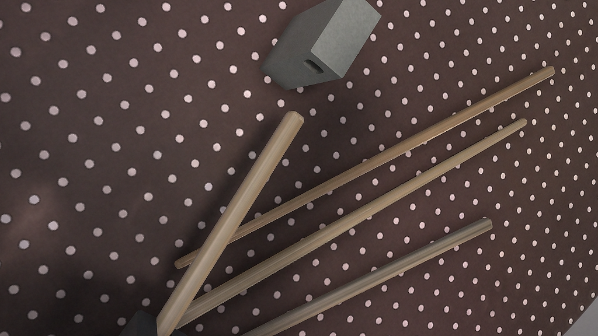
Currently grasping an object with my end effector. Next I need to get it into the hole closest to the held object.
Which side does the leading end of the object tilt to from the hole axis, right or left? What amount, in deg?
0 degrees
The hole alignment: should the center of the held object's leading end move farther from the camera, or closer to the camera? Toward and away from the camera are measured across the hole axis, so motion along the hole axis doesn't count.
farther
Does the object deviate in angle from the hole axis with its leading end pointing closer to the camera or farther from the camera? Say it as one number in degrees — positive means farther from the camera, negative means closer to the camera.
0
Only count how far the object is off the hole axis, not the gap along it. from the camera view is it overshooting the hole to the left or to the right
to the right
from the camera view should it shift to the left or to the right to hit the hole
to the left
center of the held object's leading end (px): x=297, y=114
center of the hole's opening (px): x=313, y=66
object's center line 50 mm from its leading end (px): x=223, y=231
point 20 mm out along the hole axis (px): x=286, y=108
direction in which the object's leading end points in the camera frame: [0.51, -0.84, 0.20]
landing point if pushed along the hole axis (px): x=327, y=66
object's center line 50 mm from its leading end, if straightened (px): x=222, y=230
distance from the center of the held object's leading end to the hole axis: 9.3 mm
